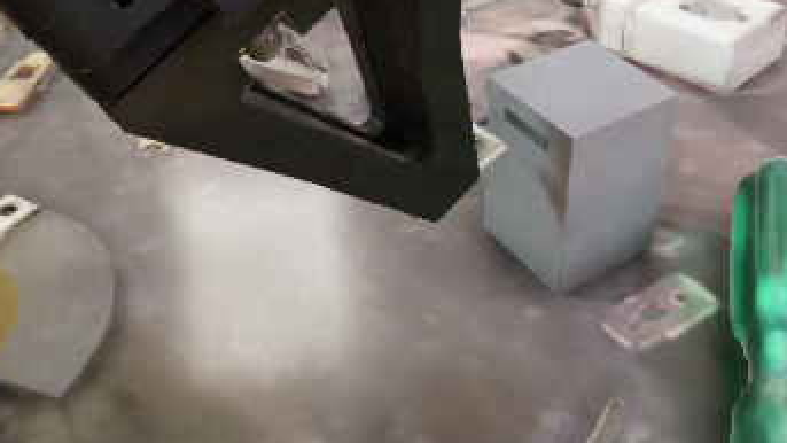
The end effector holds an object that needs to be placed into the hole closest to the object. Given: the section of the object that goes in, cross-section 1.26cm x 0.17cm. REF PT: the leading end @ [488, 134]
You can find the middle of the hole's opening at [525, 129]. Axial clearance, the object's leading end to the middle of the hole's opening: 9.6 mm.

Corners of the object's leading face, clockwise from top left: [470, 120], [505, 142], [507, 148], [472, 126]
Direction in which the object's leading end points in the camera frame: [0.76, -0.59, 0.26]
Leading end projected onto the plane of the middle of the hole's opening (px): [523, 120]
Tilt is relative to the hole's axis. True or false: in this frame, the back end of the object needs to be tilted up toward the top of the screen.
True
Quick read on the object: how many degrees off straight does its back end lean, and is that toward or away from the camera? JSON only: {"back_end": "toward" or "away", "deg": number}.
{"back_end": "away", "deg": 11}
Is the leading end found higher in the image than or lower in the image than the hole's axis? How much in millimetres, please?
Higher, 2 mm
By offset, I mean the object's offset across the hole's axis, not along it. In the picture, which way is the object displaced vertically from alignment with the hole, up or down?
Up
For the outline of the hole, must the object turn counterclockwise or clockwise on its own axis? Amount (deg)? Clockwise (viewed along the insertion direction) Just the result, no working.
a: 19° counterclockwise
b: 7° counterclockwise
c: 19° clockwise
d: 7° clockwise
d
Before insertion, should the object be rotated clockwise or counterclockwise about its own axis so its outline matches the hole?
Clockwise
